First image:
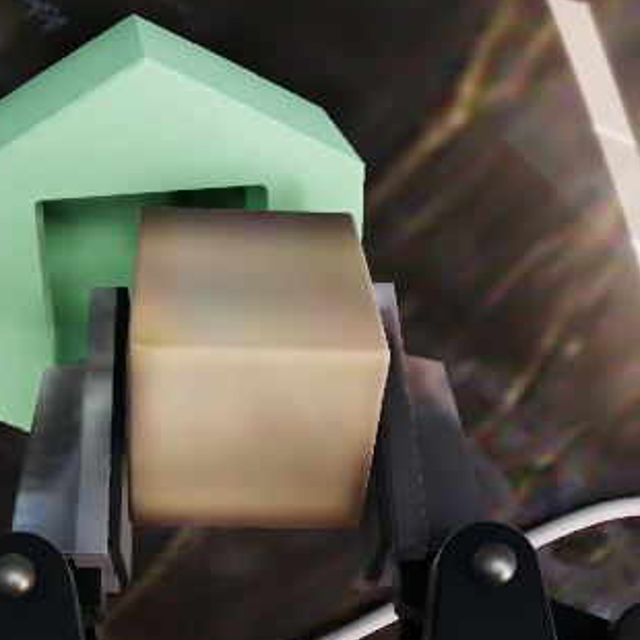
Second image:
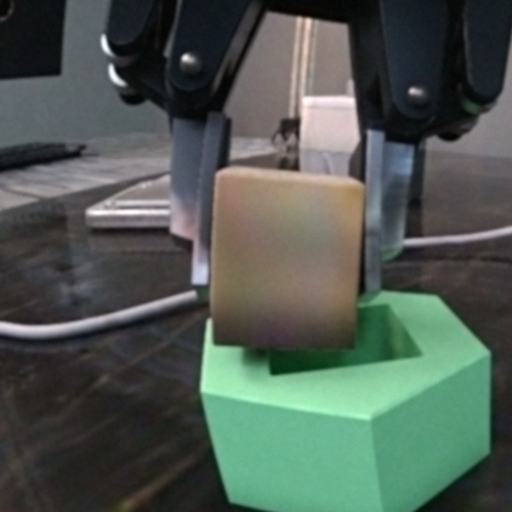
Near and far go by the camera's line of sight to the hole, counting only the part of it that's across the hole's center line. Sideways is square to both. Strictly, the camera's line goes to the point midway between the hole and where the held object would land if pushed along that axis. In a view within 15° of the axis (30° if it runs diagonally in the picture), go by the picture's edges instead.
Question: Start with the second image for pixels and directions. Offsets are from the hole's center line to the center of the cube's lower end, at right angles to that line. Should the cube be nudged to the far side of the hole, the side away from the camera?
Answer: Yes
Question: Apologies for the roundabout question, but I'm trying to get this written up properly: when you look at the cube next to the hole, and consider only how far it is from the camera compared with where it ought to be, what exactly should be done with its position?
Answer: Move it farther from the camera
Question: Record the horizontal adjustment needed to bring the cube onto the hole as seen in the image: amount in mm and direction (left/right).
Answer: 12.4 mm right
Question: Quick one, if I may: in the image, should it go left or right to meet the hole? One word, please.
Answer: right
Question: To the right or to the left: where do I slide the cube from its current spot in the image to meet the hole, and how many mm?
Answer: To the right, 12.4 mm
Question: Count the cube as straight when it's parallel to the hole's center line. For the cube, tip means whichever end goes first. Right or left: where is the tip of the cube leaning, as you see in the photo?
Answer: left
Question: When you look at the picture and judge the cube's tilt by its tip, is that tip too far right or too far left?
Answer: The tip is too far left.
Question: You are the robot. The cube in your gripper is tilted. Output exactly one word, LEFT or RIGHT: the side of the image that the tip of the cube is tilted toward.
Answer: LEFT
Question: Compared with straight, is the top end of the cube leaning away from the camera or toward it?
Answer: Away
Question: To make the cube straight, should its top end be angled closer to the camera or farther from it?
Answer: It should be angled closer to the camera.
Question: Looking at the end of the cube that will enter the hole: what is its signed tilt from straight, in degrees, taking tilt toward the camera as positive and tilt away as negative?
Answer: 6.1°
